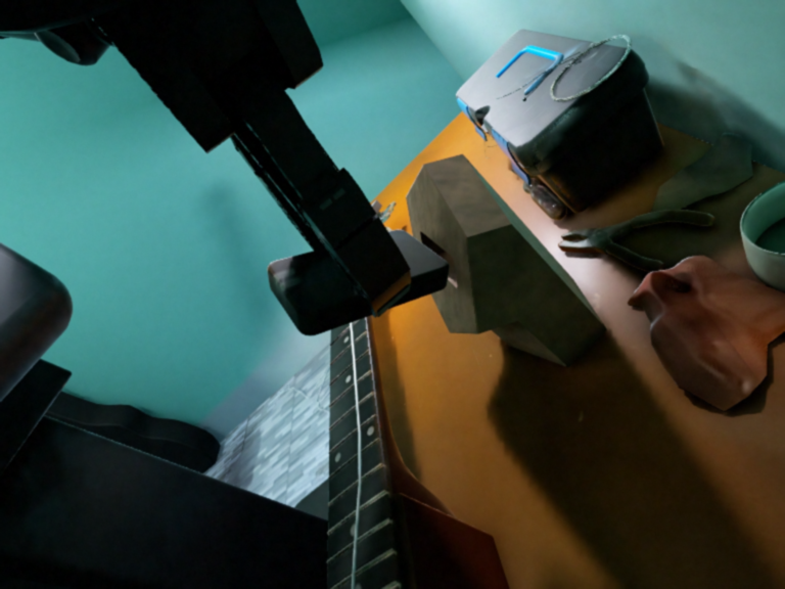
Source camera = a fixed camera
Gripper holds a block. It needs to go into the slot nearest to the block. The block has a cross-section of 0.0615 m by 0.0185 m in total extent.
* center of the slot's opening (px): [437, 257]
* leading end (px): [425, 255]
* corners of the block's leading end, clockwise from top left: [404, 228], [451, 263], [448, 285], [403, 249]
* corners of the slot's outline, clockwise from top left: [419, 230], [453, 258], [457, 289], [424, 257]
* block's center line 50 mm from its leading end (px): [363, 274]
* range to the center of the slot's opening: 30.5 cm
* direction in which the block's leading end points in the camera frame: [0.84, -0.29, 0.46]
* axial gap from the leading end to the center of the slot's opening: 10 mm
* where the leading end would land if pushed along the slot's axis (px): [439, 251]
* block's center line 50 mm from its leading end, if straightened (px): [357, 276]

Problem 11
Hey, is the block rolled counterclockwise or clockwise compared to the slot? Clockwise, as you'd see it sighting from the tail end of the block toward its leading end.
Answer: clockwise

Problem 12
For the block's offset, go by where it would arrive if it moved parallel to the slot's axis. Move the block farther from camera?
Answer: Yes

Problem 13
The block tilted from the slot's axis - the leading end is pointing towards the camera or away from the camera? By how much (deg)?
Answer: away, 18 degrees

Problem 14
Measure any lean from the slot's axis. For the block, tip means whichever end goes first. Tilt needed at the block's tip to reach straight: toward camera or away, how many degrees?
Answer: Toward, 18°

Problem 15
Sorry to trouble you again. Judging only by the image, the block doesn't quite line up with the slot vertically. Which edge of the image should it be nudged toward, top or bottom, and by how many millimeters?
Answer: Bottom, 4 mm

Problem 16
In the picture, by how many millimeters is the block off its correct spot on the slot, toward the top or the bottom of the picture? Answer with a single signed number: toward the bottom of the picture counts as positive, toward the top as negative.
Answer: -4 mm
